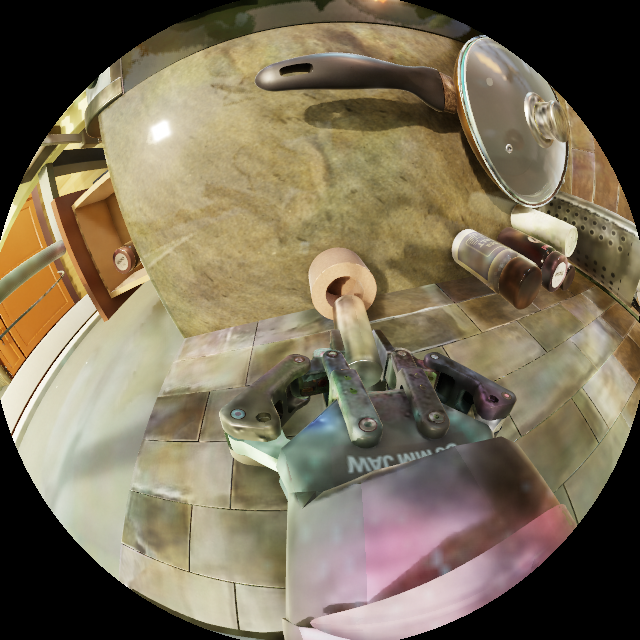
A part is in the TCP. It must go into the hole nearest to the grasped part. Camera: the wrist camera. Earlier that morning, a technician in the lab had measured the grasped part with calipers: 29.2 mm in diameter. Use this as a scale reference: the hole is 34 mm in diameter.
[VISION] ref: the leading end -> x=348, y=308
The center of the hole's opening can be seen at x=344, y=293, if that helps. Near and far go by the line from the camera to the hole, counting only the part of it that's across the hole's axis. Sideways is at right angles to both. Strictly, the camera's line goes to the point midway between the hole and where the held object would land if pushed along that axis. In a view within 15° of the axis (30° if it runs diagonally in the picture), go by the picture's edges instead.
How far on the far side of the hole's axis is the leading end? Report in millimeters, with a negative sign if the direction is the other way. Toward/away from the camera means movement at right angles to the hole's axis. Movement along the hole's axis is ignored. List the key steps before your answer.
Leading end at x=348, y=308, hole at x=344, y=293
Gap along the axis ≈ 1.5 mm
Pushed straight in, it lands at x=348, y=307
Its miss has a component of 13.7 px farther from the camera
Scale that way ≈ 0.95 px/mm
Offset = 13.7 / 0.95 = 14.4 mm
So: 14.4
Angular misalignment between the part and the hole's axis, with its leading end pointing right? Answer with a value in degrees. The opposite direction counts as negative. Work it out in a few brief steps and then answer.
Leading end at x=348, y=308
50 mm back along its center line: x=355, y=346
If it were straight, that would be at x=362, y=345
The difference has a component of 6.3 px left
At about 1.38 px/mm, that's 6.3 / 1.38 = 4.6 mm
Its back end leans asin(4.6 / 50) = 5° that way, so its leading end points right
So: 5
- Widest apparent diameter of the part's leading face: 32 px
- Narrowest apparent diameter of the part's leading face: 27 px
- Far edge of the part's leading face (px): x=353, y=320
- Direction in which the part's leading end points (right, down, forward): [-0.01, -0.59, 0.81]
